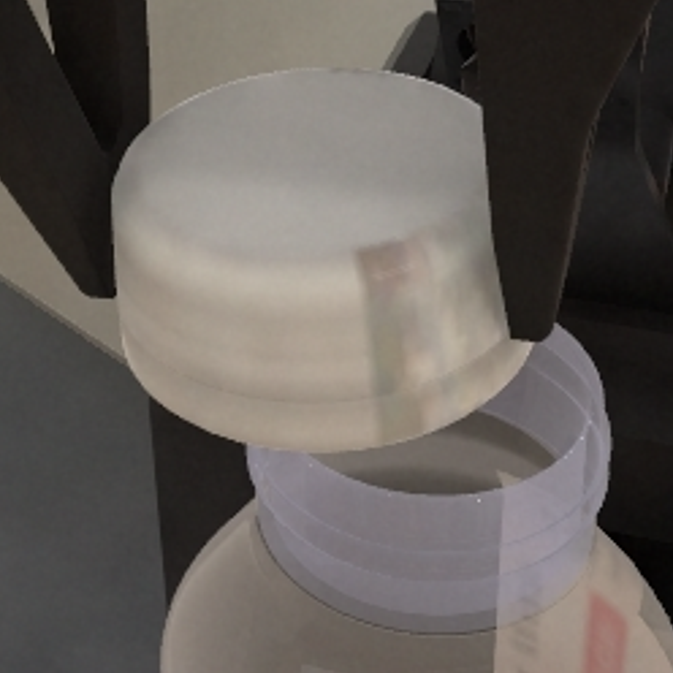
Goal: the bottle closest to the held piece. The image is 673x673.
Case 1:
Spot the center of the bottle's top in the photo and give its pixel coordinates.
[425, 381]
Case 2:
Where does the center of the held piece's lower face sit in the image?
[326, 325]
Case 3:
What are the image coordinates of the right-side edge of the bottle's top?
[605, 388]
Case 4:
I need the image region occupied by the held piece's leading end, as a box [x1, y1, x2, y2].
[124, 211, 538, 459]
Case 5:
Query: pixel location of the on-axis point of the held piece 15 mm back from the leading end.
[313, 203]
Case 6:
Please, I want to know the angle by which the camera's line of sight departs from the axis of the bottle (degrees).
50°
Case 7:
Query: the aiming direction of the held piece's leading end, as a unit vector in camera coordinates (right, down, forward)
[0.17, 0.87, 0.46]
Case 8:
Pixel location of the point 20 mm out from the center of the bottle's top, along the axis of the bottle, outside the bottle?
[429, 222]
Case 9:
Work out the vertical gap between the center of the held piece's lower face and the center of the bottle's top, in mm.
5 mm
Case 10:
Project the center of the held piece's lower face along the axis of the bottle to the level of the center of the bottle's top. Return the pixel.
[326, 362]
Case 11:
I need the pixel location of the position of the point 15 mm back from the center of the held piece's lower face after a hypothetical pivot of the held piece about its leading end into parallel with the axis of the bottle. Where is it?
[325, 206]
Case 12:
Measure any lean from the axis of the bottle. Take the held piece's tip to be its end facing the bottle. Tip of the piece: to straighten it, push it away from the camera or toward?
Away
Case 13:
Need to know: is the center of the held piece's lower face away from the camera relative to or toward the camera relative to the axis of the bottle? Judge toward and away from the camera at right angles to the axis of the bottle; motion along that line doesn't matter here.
away
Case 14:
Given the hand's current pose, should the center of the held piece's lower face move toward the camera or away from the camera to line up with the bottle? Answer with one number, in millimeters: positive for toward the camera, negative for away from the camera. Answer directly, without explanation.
2
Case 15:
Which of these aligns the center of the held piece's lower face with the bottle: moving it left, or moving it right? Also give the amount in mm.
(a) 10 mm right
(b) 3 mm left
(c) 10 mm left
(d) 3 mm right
a
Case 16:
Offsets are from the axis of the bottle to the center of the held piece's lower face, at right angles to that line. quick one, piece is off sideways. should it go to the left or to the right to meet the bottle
to the right
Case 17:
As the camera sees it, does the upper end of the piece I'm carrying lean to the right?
No
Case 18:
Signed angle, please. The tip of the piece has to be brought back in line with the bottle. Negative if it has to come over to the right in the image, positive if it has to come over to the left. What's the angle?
4°
